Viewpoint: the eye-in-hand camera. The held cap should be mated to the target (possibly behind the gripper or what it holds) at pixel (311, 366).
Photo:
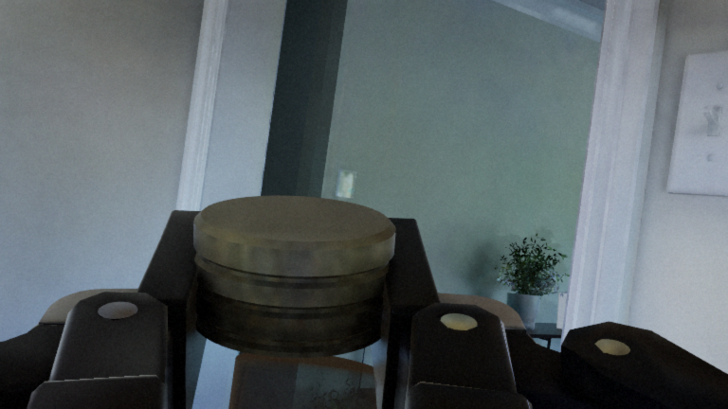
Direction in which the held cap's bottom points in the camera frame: [-0.07, 0.97, 0.22]
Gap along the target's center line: 7.8 mm
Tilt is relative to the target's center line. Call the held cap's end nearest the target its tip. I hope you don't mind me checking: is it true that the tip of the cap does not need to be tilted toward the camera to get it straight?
No
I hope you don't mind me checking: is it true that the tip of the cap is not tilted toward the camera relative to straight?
Yes
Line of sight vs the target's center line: 79°
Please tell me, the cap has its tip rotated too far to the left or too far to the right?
Too far to the right.
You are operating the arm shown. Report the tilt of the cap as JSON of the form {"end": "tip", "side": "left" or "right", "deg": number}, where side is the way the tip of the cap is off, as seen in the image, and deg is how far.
{"end": "tip", "side": "right", "deg": 4}
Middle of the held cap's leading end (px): (291, 319)
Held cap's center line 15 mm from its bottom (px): (295, 227)
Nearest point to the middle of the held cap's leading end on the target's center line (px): (318, 319)
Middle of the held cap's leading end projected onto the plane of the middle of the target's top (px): (284, 367)
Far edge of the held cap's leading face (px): (295, 287)
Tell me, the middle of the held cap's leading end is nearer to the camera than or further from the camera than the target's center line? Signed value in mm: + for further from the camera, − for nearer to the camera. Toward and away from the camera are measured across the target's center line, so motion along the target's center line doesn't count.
-3.8
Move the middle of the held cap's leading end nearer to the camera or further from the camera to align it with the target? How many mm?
Further, 3.8 mm
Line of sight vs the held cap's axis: 69°
